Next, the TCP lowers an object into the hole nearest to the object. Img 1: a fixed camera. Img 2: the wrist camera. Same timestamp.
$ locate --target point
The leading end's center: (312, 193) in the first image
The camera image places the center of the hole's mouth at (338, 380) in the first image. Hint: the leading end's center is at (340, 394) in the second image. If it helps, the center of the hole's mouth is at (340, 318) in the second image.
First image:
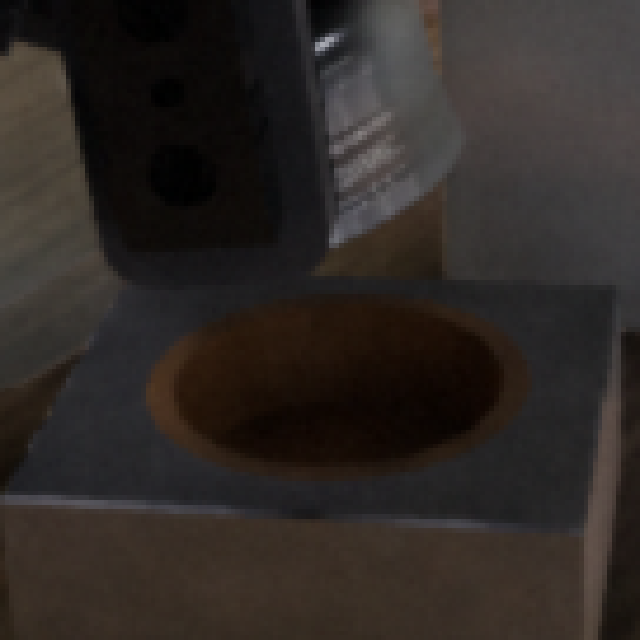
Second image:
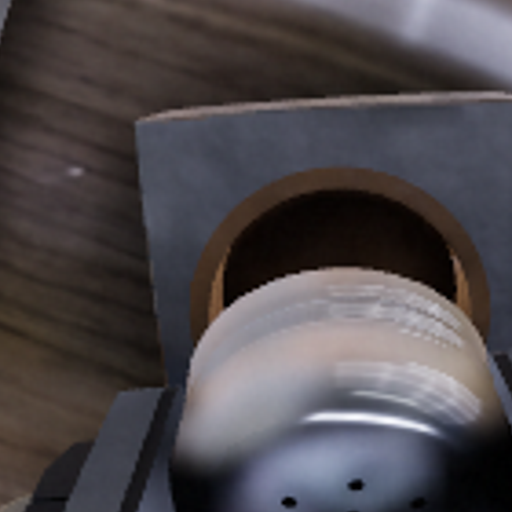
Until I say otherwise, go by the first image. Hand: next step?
Swing the object's tail end 19 degrees right and 3 degrees towards the camera, pivoting on its leading end. Move the object 2 mm right and 1 mm towards the camera. Then slide it straight in.
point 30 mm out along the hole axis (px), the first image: (324, 123)
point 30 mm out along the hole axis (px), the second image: (342, 410)
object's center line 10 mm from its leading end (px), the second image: (344, 460)
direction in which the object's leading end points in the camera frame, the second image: [-0.07, -0.62, 0.79]
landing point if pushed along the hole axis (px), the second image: (338, 330)
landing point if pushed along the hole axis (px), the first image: (323, 378)
